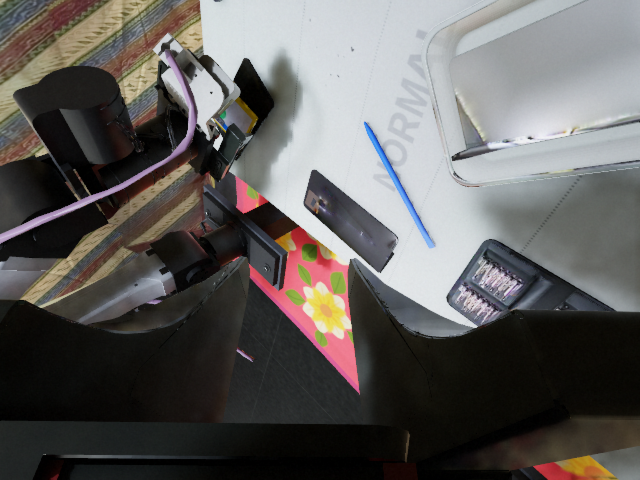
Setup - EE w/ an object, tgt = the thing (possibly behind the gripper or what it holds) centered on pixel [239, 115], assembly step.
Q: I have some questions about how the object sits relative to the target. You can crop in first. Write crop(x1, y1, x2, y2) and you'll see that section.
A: crop(140, 10, 330, 200)
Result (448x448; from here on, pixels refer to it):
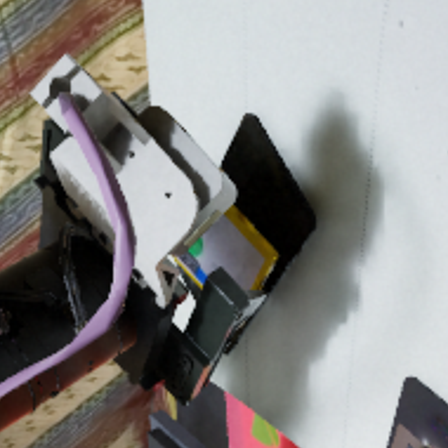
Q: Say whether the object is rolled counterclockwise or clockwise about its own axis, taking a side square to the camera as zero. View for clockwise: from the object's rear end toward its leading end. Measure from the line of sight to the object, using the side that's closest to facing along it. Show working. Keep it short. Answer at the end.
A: Across its leading end, its midline runs from [183, 208] to [260, 292]
Square to the camera, that would run from [189, 199] to [253, 299]
So it's rolled about 19° counterclockwise
Final answer: counterclockwise
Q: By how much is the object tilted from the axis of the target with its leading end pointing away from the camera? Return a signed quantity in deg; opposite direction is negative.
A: 2
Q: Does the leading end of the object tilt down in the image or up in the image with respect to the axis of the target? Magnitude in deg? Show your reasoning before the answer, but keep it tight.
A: Leading end at [222, 250]
10 mm back along its center line: [209, 258]
If it were straight, that would be at [207, 254]
The difference has a component of 4.2 px down in the image
At about 1.84 px/mm, that's 4.2 / 1.84 = 2.3 mm
Its rear end leans asin(2.3 / 10) = 13° that way, so its leading end points up in the image
Final answer: up, 13°
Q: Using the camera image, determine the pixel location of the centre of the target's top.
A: [234, 247]
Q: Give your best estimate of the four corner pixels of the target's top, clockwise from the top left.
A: [246, 105], [316, 224], [226, 357], [171, 265]
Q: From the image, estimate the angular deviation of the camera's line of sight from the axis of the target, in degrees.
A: 58°
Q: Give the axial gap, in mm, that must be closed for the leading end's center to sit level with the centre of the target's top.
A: 12.6 mm
